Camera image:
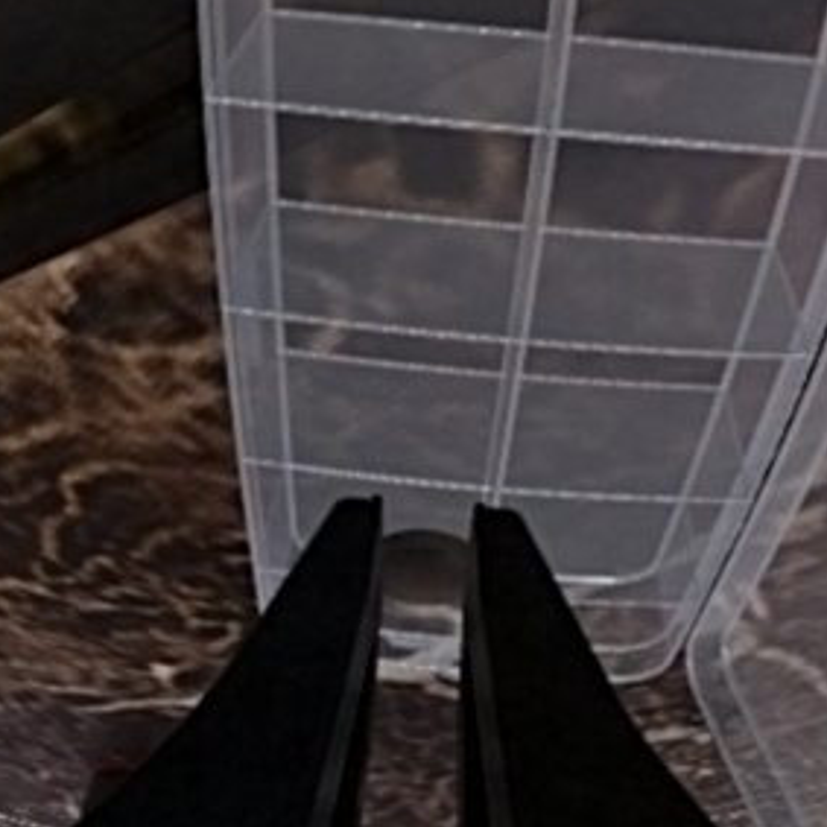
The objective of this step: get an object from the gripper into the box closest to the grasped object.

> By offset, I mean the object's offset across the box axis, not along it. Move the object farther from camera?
No
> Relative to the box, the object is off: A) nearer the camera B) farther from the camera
B
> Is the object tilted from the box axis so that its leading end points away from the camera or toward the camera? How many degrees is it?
0 deg
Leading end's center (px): (426, 551)
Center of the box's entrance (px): (370, 408)
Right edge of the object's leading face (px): (480, 556)
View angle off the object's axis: 56 deg
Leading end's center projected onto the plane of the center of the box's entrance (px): (434, 476)
